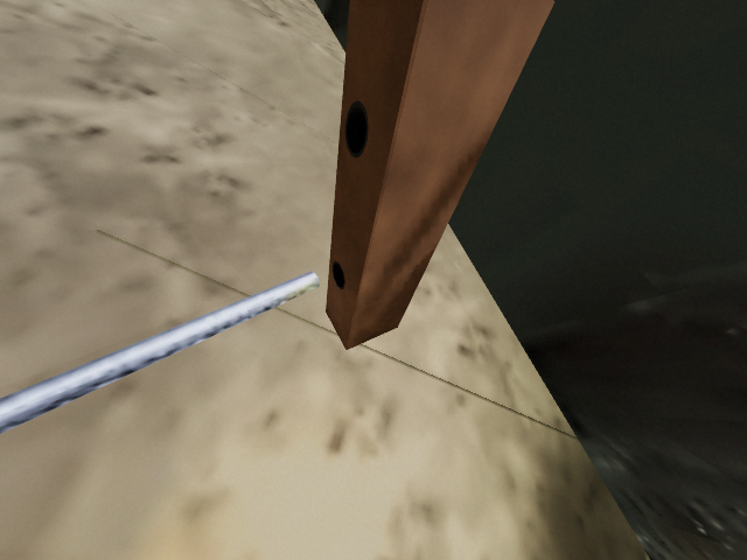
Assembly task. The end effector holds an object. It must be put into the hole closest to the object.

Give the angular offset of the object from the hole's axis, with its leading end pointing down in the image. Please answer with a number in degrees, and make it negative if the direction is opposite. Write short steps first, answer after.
Leading end at (315, 278)
50 mm back along its center line: (117, 365)
If it were straight, that would be at (107, 330)
The difference has a component of 36.3 px down in the image
At about 4.38 px/mm, that's 36.3 / 4.38 = 8.3 mm
Its rear end leans asin(8.3 / 50) = 10° that way, so its leading end points up in the image
Answer: -10

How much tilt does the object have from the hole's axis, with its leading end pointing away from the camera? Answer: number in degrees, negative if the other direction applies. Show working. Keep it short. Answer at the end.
If it were straight, the object would be seen about 75° from end-on
It's seen about 72° from end-on
Its rear end leans 75 - 72 = 3° towards the camera, so its leading end points away from the camera
Answer: +3

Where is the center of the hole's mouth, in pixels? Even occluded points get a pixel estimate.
(338, 275)

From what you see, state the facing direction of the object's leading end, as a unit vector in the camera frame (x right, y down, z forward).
[0.76, -0.39, 0.52]

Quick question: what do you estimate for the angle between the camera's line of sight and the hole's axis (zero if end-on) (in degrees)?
69

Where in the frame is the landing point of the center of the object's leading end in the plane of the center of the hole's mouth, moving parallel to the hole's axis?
(339, 273)
